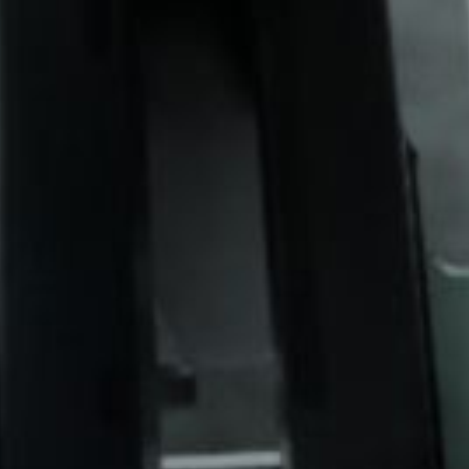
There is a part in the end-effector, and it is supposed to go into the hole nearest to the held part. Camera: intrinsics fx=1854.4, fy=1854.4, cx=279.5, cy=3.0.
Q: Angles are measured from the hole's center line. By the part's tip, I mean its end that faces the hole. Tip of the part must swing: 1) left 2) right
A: 1
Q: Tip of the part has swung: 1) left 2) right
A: 2
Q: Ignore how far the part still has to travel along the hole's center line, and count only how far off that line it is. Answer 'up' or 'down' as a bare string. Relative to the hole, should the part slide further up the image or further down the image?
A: down
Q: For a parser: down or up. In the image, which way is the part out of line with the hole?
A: up
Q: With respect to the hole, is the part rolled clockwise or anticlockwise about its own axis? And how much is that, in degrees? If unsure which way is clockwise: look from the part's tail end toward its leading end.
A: 1° clockwise
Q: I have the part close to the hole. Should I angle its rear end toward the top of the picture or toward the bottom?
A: Bottom
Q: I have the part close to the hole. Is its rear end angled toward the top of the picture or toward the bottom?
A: Top
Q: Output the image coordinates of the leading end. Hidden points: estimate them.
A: x=226, y=358
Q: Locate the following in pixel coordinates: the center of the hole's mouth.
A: x=132, y=388
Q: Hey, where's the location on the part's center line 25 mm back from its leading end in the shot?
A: x=209, y=235
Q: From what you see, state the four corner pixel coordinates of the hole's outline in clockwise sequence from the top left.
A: x=67, y=368, x=195, y=363, x=196, y=407, x=68, y=413
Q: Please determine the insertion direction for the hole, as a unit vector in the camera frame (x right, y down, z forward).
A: [-0.02, 0.27, 0.96]
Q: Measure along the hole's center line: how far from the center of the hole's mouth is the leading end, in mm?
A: Can't tell exactly when looking along the axis: probably 15 to 33 mm. A side view would settle it.
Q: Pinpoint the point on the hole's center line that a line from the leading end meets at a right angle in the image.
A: x=119, y=371
